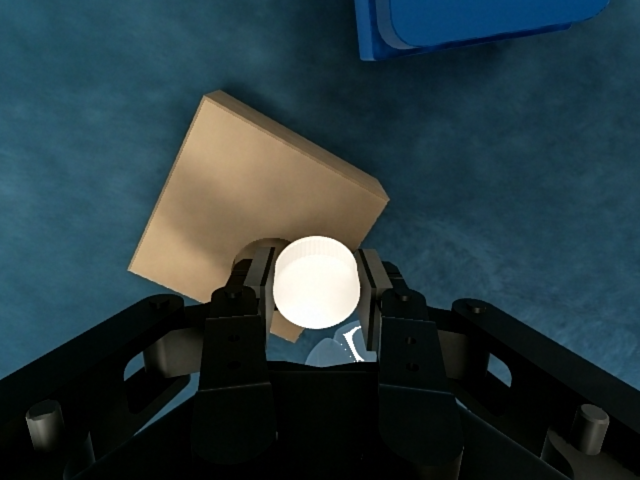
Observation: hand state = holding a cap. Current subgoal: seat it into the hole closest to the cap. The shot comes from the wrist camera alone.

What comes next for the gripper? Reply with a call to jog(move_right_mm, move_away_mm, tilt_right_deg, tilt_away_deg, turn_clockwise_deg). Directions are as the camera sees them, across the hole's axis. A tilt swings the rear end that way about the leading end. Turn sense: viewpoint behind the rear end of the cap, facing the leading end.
jog(-16.9, 5.3, 0, -2, 0)
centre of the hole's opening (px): [272, 275]
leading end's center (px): [316, 273]
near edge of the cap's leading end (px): [318, 236]
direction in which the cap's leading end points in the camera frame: [-0.03, -0.44, 0.90]
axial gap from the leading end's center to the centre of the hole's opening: 6.3 mm
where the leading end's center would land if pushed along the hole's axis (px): [315, 265]
